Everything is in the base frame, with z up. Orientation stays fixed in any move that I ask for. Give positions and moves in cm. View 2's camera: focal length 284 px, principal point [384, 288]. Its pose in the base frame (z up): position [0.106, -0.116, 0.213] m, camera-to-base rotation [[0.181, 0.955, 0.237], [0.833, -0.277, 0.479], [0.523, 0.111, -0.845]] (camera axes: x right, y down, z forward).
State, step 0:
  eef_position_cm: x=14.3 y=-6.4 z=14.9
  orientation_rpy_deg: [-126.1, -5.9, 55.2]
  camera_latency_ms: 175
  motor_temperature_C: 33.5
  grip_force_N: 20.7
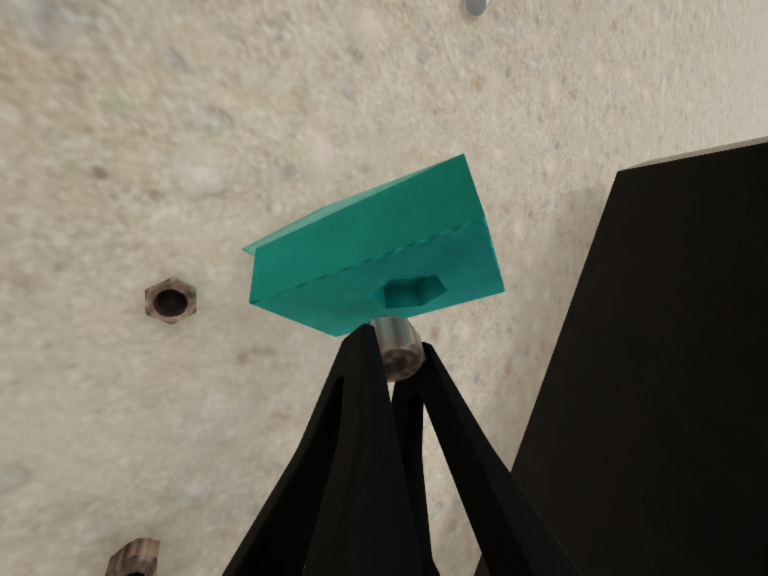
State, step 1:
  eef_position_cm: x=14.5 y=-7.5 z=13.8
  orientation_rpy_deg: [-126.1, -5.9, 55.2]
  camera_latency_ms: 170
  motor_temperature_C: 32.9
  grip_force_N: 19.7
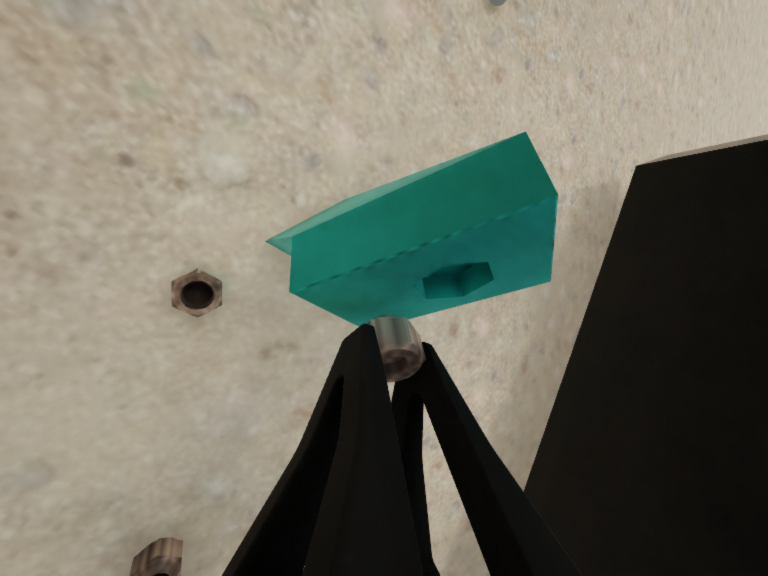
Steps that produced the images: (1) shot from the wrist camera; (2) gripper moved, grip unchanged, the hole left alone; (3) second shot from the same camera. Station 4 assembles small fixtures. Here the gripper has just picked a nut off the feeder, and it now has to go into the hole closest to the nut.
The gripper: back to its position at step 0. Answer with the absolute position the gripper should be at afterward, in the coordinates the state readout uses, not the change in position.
x=14.3 y=-6.4 z=14.9
